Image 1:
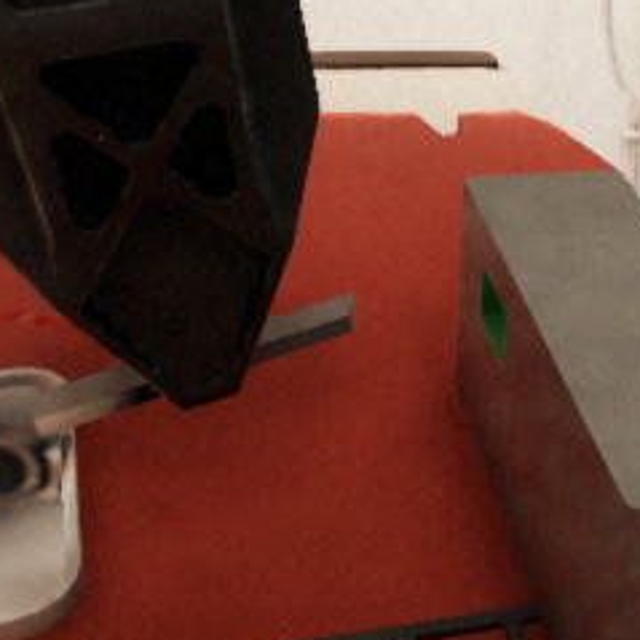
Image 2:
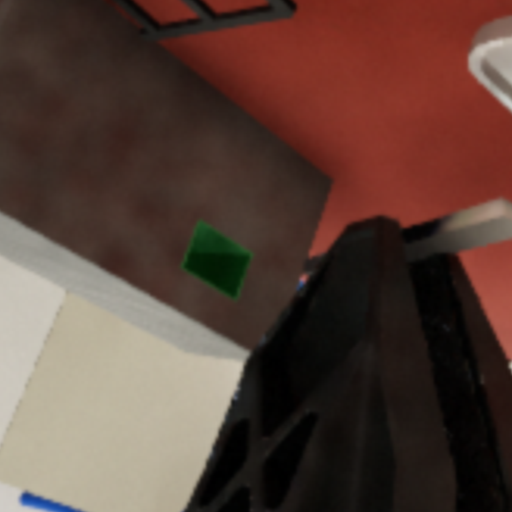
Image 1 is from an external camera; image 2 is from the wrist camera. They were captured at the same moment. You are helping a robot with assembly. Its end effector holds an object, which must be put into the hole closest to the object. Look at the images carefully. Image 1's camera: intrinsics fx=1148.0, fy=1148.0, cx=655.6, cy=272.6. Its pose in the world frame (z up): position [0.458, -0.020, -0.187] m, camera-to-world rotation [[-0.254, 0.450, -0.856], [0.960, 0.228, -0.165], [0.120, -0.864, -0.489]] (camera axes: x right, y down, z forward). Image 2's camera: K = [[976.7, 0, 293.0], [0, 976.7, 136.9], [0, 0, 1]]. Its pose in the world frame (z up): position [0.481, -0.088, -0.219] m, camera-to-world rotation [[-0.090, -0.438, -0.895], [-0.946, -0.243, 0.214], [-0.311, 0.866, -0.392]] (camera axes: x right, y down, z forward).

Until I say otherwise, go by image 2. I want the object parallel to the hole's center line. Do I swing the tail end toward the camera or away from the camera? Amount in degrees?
3 deg away
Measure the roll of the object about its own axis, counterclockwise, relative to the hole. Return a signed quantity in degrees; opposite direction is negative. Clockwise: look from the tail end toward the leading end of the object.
9
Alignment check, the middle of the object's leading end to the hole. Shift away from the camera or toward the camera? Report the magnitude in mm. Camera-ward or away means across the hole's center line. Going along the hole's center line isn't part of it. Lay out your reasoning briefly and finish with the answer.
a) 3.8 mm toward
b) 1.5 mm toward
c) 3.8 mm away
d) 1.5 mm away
Image 2: leading end at (311, 274), hole at (218, 260)
Image 1: leading end at (360, 308), hole at (492, 314)
Let g be the gap along the axis, d the offset away from image 2's camera, and s the offset downward in image 2
s ≈ 1.1 mm
In image 2 it looks 11.6 mm out along the axis: 0.67 g + 0.75 d - 0.01 s = 11.6
In image 1 it looks 13.5 mm out along the axis: 0.97 g + 0.22 d - 0.04 s = 13.5
Solving: g = 13.1 mm, d = 3.8 mm
Answer: a
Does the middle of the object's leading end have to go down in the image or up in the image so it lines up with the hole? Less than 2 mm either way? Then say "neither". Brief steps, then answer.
Leading end at (311, 274), hole at (218, 260)
Gap along the axis ≈ 13.0 mm
Pushed straight in, it lands at (239, 270)
Its miss has a component of 8.8 px down in the image
Scale that way ≈ 7.71 px/mm
Offset = 8.8 / 7.71 = 1.1 mm
Answer: neither
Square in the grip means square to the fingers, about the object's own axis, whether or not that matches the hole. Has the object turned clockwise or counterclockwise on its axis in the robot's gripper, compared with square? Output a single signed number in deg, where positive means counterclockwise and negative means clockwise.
6
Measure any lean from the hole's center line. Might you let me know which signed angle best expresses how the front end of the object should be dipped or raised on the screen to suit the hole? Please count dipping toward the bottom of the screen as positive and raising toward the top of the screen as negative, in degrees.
-13°
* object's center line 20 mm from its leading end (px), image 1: (160, 373)
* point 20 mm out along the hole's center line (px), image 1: (293, 332)
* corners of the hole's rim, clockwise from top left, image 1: (483, 265), (505, 313), (502, 365), (480, 315)
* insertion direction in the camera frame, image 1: [0.93, -0.07, 0.36]
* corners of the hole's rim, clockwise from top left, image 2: (200, 222), (250, 254), (234, 298), (183, 267)
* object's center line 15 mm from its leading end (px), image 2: (403, 249)
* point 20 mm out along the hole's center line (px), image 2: (333, 266)
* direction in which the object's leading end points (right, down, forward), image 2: [-0.67, 0.29, 0.68]
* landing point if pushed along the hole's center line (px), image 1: (483, 297)
